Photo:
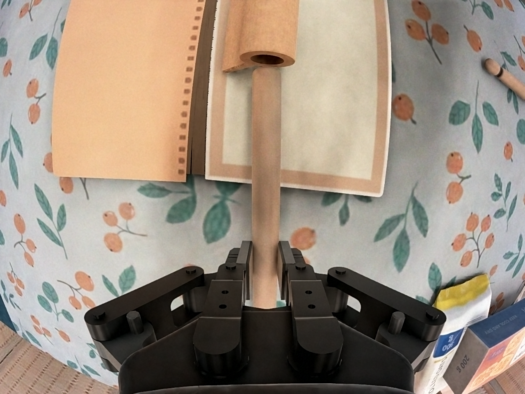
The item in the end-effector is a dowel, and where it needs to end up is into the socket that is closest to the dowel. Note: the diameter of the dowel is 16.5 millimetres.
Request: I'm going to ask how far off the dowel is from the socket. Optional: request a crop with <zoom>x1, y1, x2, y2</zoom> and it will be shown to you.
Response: <zoom>180, 0, 340, 160</zoom>
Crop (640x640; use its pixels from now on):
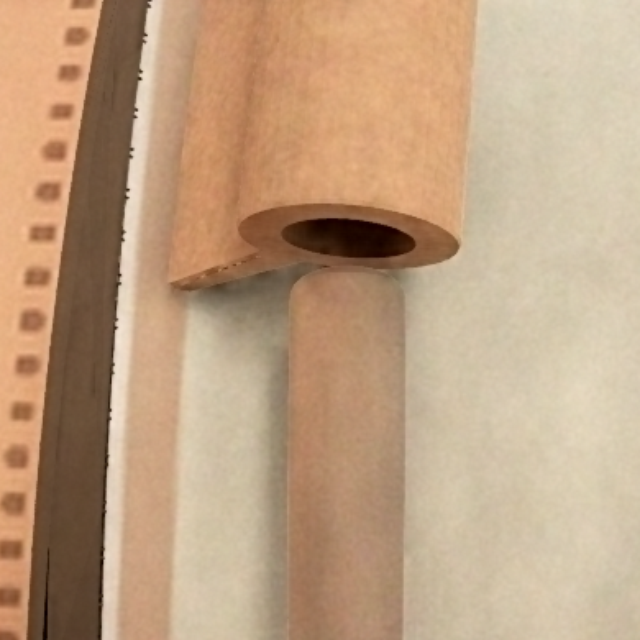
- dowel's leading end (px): [348, 270]
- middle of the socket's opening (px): [348, 239]
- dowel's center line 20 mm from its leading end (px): [347, 402]
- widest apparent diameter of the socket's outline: 135 px
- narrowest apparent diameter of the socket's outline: 38 px
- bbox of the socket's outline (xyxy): [281, 218, 415, 258]
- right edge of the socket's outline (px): [415, 245]
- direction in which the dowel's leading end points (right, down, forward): [0.01, -0.97, -0.23]
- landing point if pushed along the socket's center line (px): [350, 248]
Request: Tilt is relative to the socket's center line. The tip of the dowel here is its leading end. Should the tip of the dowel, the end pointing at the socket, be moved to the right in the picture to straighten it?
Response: Yes
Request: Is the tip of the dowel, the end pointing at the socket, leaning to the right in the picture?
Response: No
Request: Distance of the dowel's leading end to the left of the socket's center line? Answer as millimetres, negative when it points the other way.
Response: 0
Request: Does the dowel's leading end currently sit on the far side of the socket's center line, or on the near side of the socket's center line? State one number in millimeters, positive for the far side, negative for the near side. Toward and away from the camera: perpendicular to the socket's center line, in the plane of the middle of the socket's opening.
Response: 4
